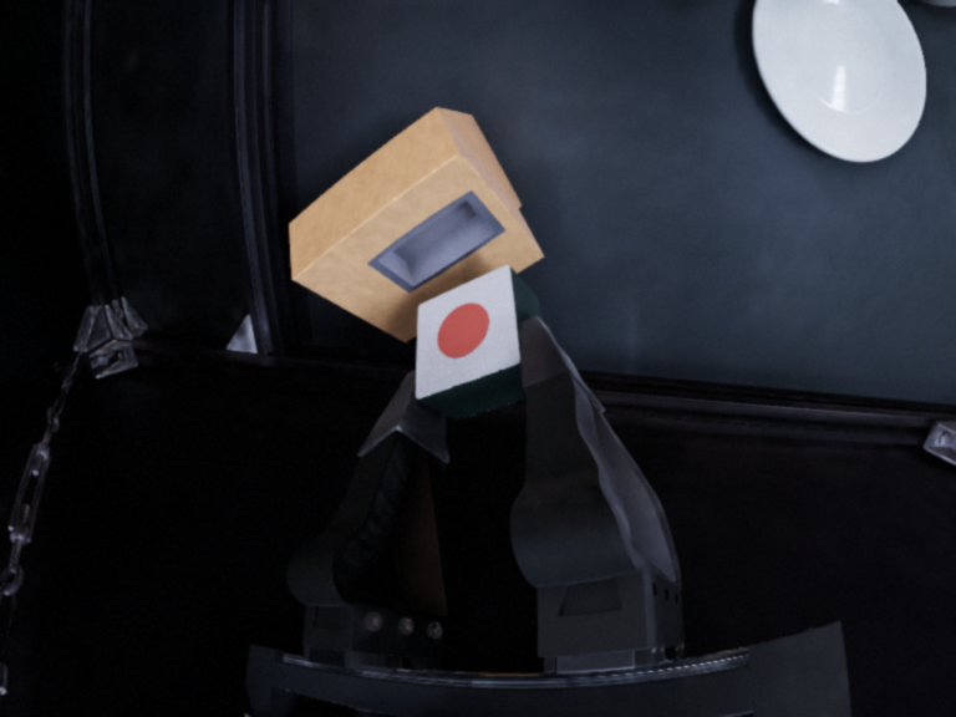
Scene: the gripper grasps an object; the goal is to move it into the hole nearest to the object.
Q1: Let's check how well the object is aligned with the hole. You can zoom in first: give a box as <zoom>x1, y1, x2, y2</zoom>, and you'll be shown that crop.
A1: <zoom>380, 150, 660, 430</zoom>
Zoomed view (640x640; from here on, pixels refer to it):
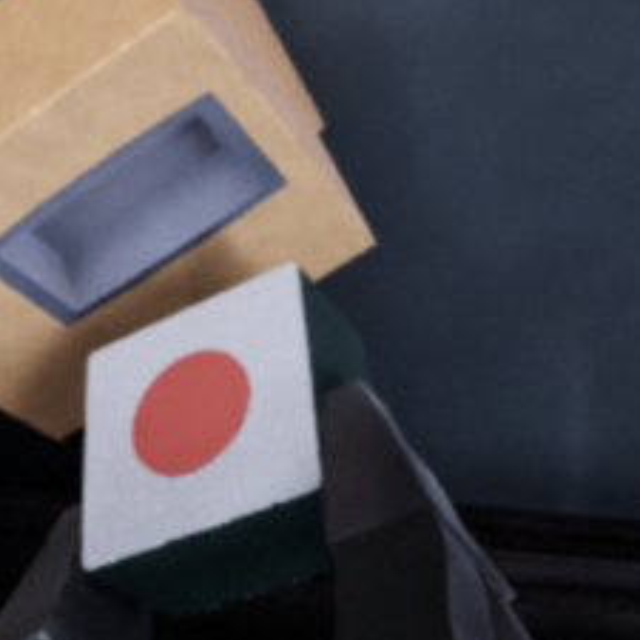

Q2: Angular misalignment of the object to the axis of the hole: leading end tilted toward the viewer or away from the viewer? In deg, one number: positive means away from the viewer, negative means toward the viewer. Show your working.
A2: If it were straight, the object would be seen about 54° from end-on
It's seen about 51° from end-on
Its rear end leans 54 - 51 = 3° toward the viewer, so its leading end points away from the viewer
So: 3

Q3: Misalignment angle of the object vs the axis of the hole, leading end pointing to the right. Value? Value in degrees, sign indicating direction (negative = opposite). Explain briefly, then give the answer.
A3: Leading end at (224, 344)
30 mm back along its center line: (236, 522)
If it were straight, that would be at (290, 516)
The difference has a component of 53.4 px to the left
At about 7.52 px/mm, that's 53.4 / 7.52 = 7.1 mm
Its rear end leans asin(7.1 / 30) = 14° that way, so its leading end points to the right
So: 14

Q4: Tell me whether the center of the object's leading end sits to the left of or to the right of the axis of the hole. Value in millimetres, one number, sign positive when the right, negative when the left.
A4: 6.4

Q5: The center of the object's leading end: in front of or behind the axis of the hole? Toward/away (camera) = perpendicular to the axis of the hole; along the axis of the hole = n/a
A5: Behind

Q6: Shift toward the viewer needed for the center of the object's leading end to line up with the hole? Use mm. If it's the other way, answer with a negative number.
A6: 12.0

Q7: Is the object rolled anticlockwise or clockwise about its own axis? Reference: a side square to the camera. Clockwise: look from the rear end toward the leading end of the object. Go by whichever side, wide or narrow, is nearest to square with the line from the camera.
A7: Anticlockwise

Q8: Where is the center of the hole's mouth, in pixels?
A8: (132, 218)

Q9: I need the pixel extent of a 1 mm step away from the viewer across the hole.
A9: 4.6

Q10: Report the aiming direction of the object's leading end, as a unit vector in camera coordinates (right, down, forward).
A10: [-0.05, -0.85, 0.52]

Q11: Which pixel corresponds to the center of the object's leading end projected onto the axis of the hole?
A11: (165, 312)

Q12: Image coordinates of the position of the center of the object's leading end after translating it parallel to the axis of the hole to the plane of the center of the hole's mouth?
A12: (189, 252)
